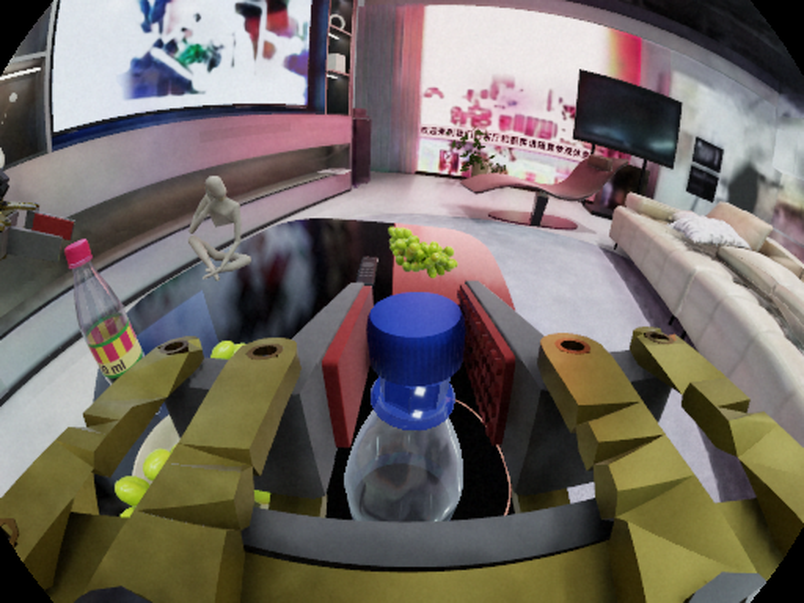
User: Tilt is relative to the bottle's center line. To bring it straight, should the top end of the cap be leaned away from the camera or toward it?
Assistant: Lean it 3 degrees toward the camera.
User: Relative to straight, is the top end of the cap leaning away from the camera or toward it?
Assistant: It leans 3 degrees away from the camera.
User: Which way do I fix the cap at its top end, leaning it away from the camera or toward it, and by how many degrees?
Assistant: Toward the camera, 3°
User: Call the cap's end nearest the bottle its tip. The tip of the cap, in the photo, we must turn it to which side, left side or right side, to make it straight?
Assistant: left
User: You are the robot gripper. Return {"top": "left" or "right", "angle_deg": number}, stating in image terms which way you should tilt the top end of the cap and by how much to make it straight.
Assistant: {"top": "right", "angle_deg": 5}
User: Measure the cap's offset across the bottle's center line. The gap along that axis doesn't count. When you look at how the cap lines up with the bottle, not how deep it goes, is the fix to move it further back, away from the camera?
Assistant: Yes
